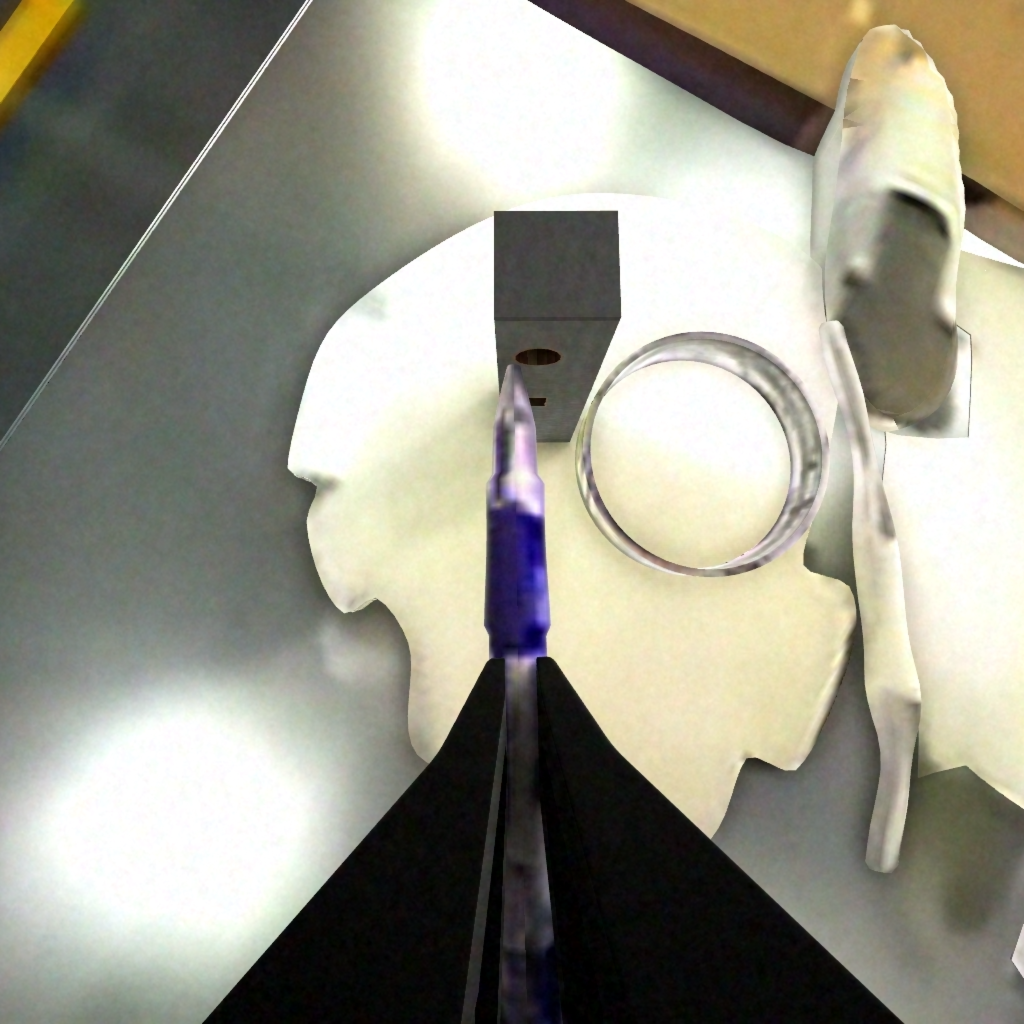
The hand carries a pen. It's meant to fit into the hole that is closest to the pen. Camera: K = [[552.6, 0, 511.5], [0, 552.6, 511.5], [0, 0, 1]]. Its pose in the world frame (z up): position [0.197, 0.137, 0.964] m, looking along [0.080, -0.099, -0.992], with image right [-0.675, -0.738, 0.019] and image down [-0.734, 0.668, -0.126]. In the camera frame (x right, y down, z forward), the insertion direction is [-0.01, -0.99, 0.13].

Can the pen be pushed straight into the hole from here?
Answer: Not yet. Tilt the pen's rear end 3 degrees to the far side, pivoting on its leading end. Shift the pen 5.4 mm right and 3.9 mm to the far side. Then push it straight in.
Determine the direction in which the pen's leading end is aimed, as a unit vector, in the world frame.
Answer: [0.75, -0.66, -0.05]
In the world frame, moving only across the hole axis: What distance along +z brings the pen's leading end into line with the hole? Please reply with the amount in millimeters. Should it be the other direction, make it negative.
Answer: -3.7
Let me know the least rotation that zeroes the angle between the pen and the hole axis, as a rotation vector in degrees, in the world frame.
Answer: [-2, -2, -1]
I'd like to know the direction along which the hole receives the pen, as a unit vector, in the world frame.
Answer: [0.74, -0.67, 0.00]
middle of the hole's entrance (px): (538, 357)
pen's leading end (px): (513, 366)
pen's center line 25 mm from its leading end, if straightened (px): (514, 480)
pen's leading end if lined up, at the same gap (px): (538, 372)
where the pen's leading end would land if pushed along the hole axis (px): (513, 351)
